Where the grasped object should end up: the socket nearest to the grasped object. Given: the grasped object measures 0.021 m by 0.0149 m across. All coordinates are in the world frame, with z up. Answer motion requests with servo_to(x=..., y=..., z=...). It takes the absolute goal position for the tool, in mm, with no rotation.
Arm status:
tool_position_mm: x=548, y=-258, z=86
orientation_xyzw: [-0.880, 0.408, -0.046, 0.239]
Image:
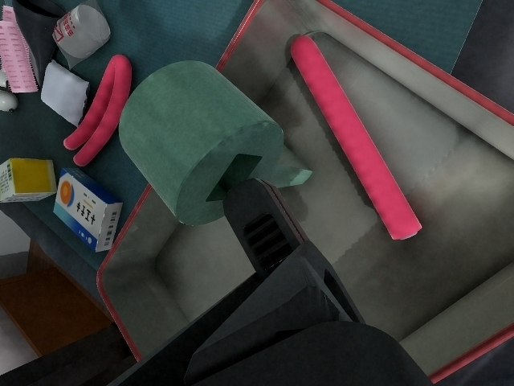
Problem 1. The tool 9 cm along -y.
servo_to(x=548, y=-348, z=86)
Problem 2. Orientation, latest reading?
[-0.880, 0.408, -0.046, 0.239]
